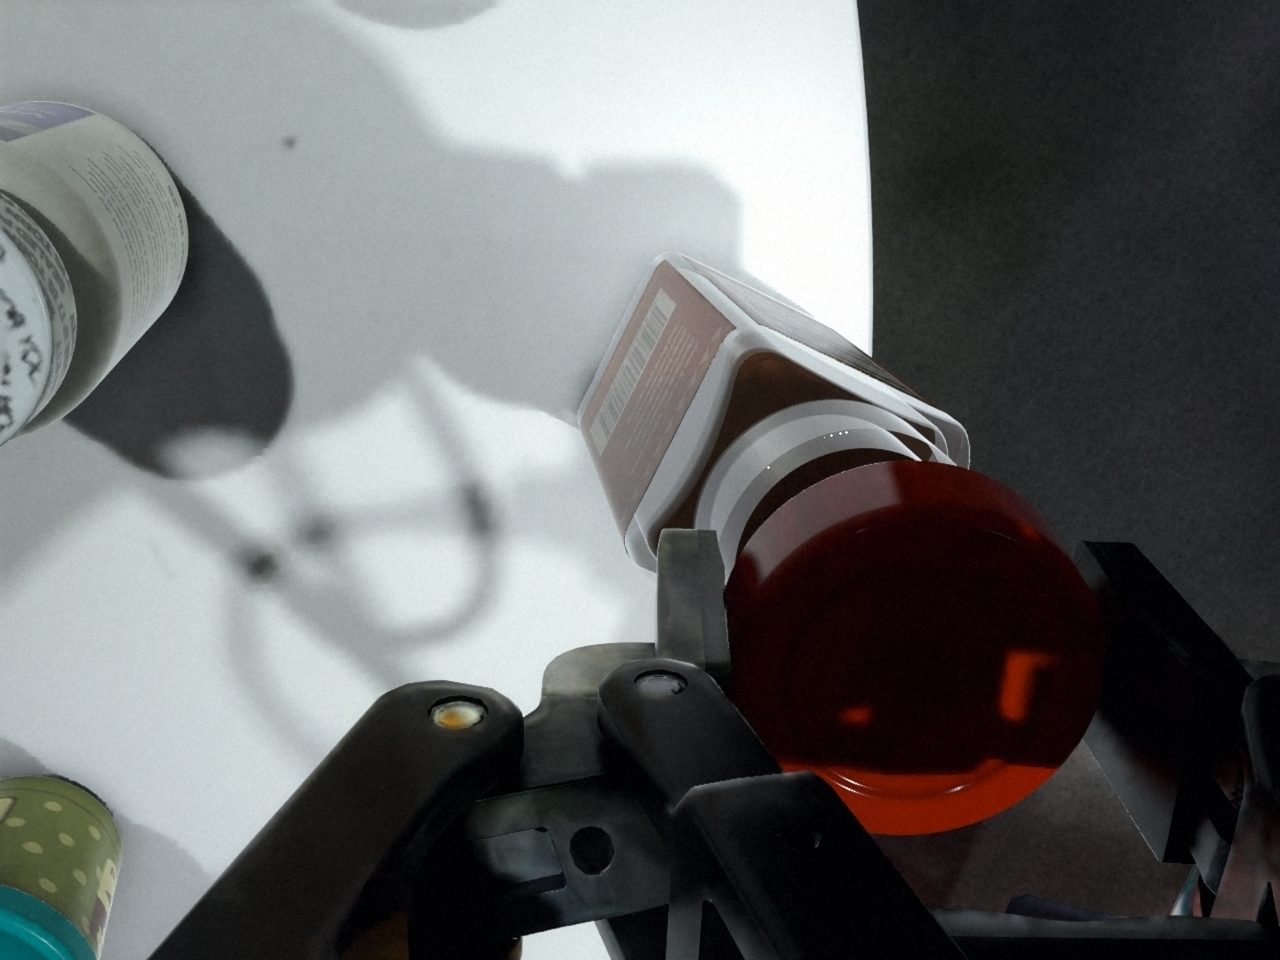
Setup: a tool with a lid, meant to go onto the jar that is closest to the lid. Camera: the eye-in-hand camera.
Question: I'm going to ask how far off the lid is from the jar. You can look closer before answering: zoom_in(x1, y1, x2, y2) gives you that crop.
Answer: zoom_in(660, 330, 1210, 880)
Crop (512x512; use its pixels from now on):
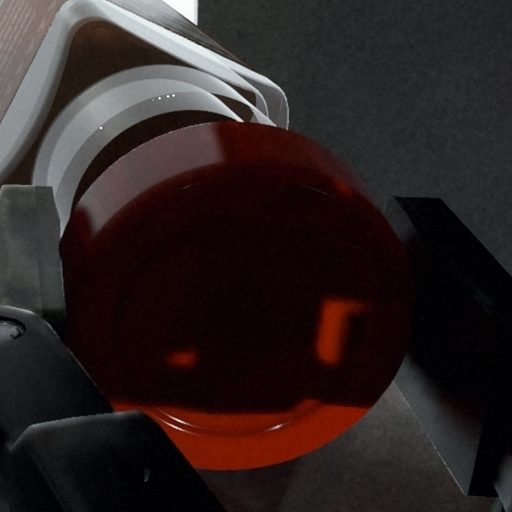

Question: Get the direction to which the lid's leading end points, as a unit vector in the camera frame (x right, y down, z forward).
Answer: [-0.01, -0.38, 0.93]

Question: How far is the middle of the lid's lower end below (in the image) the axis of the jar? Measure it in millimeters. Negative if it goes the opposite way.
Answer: 1.7

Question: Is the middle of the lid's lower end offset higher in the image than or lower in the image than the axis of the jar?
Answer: lower

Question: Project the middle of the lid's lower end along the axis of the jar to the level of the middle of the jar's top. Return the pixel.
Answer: (184, 230)

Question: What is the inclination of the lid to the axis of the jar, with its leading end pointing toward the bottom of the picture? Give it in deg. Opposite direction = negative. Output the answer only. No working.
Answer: -4

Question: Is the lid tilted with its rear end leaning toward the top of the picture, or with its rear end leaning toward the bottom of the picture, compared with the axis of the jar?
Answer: down

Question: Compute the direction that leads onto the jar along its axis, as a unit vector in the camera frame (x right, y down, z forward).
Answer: [-0.15, -0.31, 0.94]

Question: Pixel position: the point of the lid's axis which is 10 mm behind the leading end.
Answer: (234, 312)

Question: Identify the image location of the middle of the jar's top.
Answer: (180, 219)

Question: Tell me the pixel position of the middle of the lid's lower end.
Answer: (219, 274)

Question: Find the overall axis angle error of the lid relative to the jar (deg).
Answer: 9
